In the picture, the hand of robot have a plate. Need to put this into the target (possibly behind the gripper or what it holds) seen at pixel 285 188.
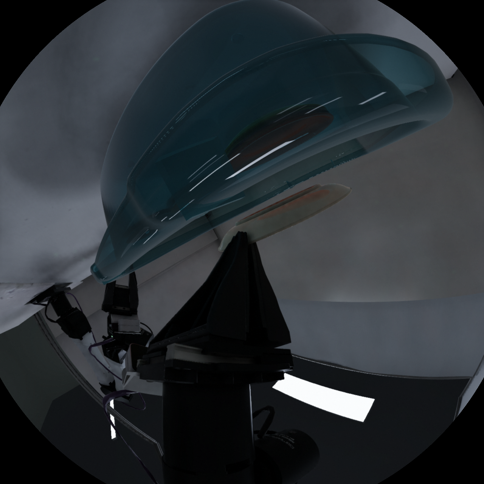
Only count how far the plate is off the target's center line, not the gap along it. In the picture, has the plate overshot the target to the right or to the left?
It has overshot to the left.

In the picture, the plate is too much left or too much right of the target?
Too much left

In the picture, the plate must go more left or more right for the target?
More right
